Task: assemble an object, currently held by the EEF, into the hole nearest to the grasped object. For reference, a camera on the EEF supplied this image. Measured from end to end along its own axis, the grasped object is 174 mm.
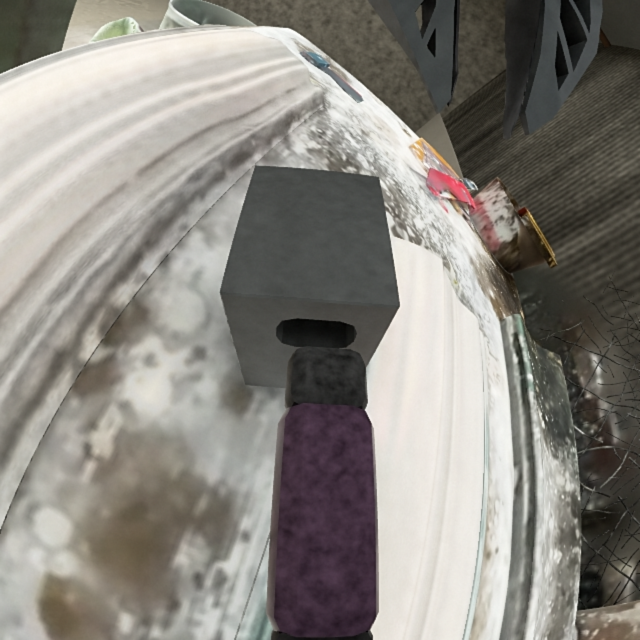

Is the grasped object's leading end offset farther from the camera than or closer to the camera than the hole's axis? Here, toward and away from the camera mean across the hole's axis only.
closer

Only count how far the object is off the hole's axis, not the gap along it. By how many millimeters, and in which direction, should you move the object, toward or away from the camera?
7.7 mm away from the camera

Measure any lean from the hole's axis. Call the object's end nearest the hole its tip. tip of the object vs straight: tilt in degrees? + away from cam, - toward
+7°

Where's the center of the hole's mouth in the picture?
(316, 335)

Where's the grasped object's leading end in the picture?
(326, 354)

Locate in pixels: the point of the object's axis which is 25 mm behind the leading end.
(324, 457)

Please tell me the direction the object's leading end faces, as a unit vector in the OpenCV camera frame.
[0.02, -0.78, 0.63]

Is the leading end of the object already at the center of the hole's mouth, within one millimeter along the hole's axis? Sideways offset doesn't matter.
no

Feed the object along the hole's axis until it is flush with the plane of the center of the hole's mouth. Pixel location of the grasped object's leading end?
(327, 320)

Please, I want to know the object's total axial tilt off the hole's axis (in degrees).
7
